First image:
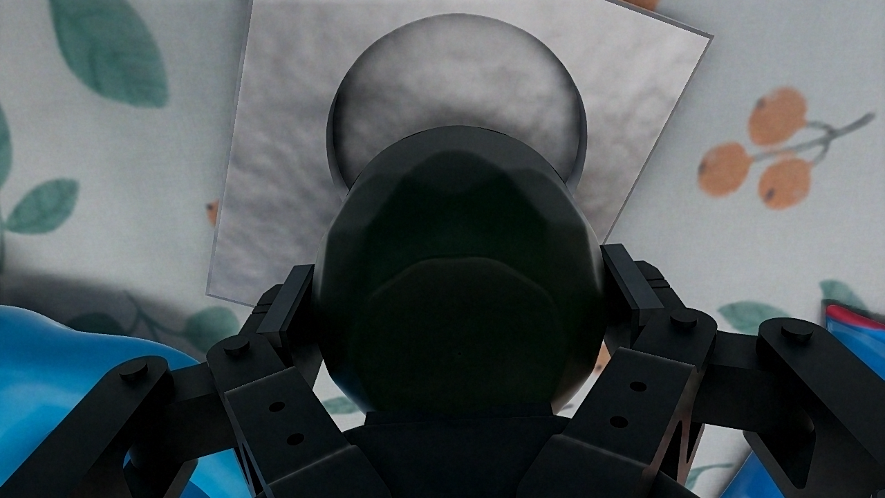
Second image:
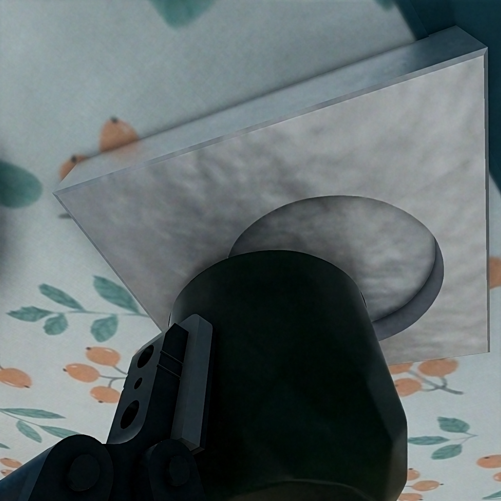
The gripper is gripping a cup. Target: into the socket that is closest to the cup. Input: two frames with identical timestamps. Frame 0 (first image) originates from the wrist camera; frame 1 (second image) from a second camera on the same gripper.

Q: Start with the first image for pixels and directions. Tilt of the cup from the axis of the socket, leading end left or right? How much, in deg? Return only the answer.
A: right, 1°
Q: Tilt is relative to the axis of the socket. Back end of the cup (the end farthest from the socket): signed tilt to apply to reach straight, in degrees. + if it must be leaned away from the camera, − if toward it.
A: 11°
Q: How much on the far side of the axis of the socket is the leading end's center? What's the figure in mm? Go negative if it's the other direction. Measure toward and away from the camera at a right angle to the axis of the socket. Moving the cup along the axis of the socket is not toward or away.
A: 29.0
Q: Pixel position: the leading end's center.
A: (458, 250)
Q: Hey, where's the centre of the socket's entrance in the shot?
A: (456, 153)
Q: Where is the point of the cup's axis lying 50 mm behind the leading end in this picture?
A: (458, 317)
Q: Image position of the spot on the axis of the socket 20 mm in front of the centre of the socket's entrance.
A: (457, 178)
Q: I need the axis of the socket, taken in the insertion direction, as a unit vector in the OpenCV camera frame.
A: [0.01, -0.49, 0.87]
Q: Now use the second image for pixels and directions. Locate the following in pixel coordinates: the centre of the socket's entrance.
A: (329, 286)
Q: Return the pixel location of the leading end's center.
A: (268, 333)
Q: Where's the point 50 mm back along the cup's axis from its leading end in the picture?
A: (284, 456)
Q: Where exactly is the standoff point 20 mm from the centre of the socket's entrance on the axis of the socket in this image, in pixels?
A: (333, 327)
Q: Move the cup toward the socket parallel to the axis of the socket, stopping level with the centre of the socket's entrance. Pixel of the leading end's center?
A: (269, 314)
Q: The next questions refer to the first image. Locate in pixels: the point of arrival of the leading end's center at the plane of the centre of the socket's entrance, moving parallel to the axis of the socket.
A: (457, 236)
